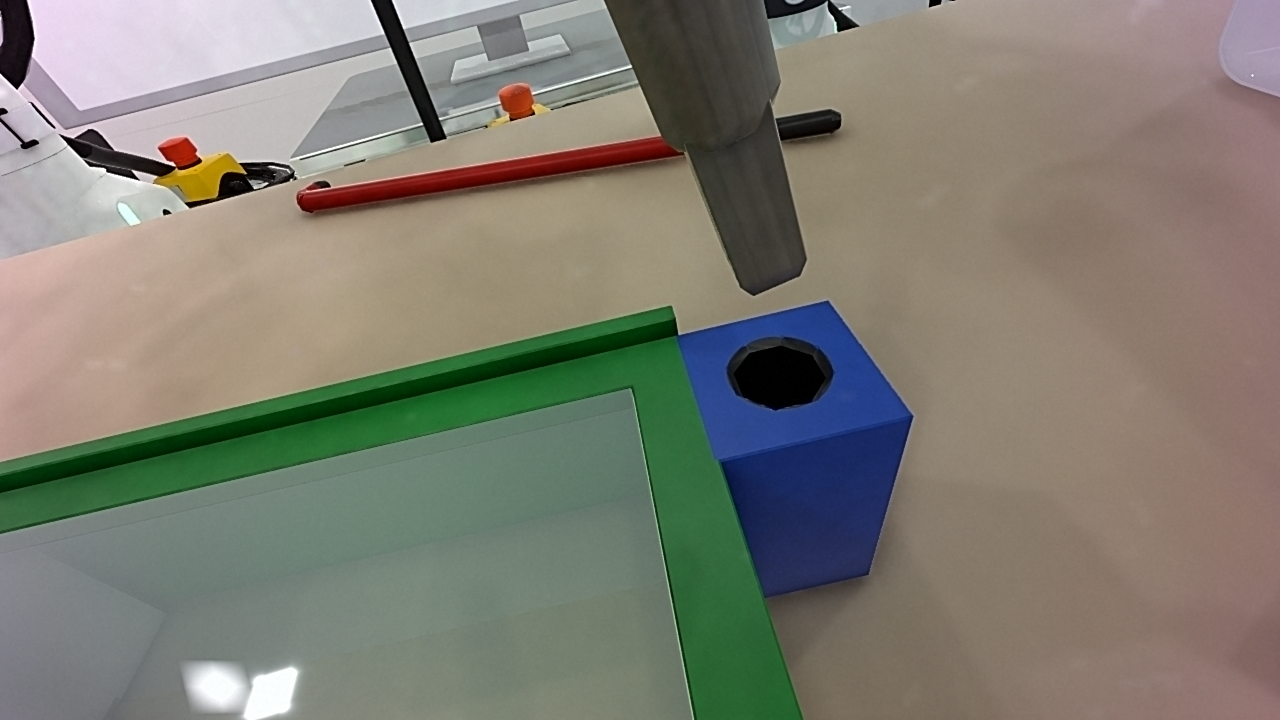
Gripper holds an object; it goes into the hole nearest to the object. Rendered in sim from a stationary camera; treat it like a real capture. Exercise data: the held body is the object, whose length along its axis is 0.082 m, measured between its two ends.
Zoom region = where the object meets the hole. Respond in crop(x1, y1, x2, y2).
crop(410, 0, 1070, 660)
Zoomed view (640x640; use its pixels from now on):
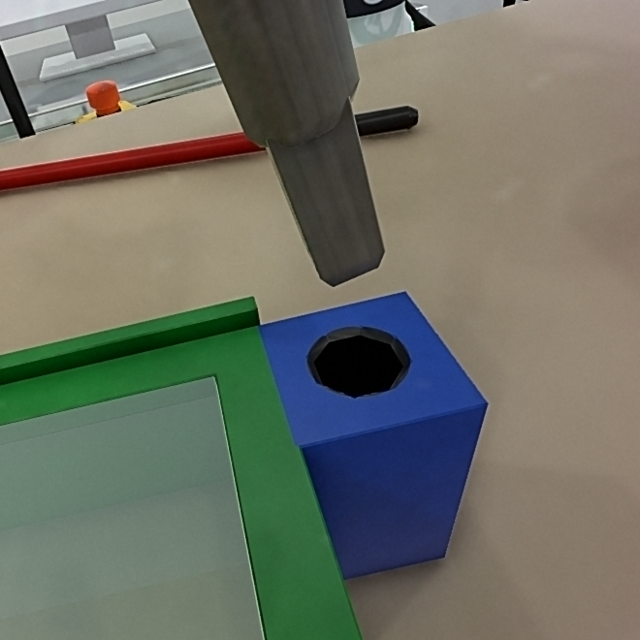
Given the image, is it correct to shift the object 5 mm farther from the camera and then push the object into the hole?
Not yet. Tilt the object's top 12° right and 10° farther from the camera, pivoting on its bottom. Then make that move, and guide it straight in.
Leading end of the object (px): (348, 263)
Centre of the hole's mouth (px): (357, 359)
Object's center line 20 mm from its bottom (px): (301, 118)
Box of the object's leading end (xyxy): [314, 235, 385, 293]
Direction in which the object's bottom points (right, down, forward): [0.41, 0.58, 0.71]
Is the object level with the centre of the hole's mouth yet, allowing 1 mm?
No
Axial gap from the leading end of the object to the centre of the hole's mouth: 22 mm
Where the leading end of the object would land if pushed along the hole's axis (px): (349, 381)
